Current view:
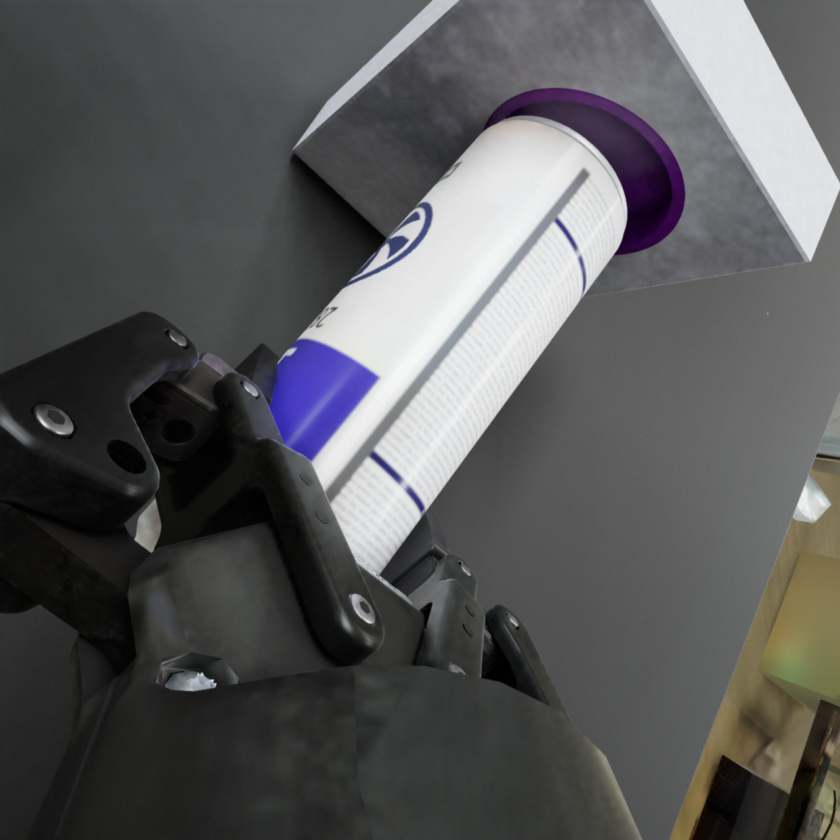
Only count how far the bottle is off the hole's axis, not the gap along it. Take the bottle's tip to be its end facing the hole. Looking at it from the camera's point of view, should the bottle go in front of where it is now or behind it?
front

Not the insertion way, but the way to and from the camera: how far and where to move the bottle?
4.7 mm closer to the camera

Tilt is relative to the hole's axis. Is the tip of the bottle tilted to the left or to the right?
The tip is tilted to the right.

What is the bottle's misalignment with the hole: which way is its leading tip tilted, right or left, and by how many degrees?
Right, 8.1 degrees

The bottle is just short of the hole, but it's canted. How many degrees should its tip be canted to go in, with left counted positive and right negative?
+8.1°

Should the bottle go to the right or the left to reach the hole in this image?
The right

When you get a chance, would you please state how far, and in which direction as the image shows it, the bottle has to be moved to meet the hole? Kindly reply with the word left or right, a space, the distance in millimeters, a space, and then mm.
right 6.2 mm

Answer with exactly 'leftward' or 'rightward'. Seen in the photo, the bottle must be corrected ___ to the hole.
rightward

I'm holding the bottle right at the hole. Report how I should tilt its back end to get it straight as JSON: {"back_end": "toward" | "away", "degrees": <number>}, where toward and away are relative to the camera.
{"back_end": "away", "degrees": 2.2}

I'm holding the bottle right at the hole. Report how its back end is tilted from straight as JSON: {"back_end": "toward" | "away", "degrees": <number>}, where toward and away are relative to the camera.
{"back_end": "toward", "degrees": 2.2}

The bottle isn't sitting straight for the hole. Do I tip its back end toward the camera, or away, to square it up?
Away
